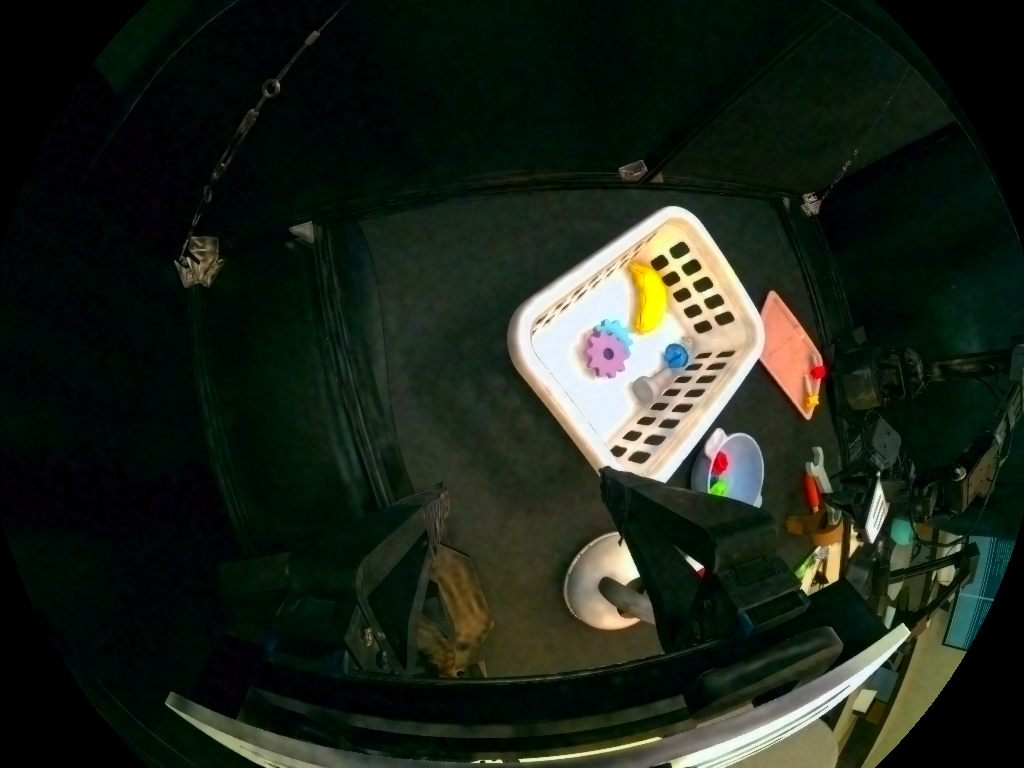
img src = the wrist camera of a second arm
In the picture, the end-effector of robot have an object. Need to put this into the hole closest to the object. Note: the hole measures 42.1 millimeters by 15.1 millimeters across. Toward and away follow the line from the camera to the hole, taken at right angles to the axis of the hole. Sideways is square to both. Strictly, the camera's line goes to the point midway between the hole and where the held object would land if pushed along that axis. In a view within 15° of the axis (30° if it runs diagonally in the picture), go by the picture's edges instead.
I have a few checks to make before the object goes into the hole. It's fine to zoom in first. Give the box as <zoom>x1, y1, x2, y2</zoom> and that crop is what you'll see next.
<zoom>780, 430, 900, 550</zoom>
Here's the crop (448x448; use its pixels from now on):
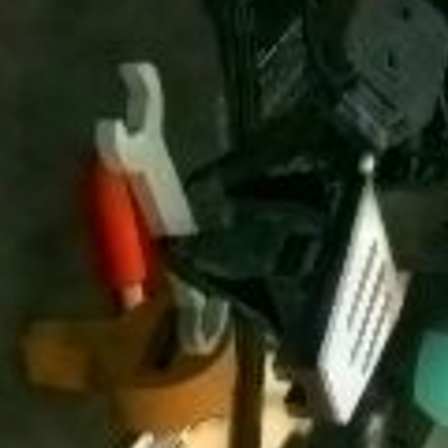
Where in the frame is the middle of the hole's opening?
(165, 338)
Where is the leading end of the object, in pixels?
(212, 334)
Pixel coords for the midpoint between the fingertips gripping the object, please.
(161, 222)
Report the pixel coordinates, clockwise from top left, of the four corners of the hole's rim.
(165, 308), (192, 309), (165, 369), (137, 367)
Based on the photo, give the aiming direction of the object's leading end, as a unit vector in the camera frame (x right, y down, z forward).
[0.67, 0.74, 0.07]
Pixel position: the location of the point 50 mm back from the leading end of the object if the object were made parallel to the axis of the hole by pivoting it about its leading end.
(203, 246)
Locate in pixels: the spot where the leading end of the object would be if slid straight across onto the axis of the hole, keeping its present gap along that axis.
(164, 326)
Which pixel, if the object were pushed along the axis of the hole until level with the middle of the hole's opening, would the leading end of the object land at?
(213, 346)
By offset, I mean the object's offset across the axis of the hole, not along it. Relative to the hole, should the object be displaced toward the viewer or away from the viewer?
Away from the viewer
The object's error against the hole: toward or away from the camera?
Toward
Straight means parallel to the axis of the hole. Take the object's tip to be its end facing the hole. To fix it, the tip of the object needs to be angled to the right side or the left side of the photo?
It needs to be angled to the left side.
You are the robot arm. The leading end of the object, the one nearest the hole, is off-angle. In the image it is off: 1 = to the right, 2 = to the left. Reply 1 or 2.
1
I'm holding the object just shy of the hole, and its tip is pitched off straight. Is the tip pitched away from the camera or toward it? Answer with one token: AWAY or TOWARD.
AWAY
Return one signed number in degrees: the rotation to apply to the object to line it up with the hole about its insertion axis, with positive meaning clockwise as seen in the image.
-7
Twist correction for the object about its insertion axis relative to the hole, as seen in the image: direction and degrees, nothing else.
counterclockwise 7°
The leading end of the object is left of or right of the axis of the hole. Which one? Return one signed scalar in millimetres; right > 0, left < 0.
23.5
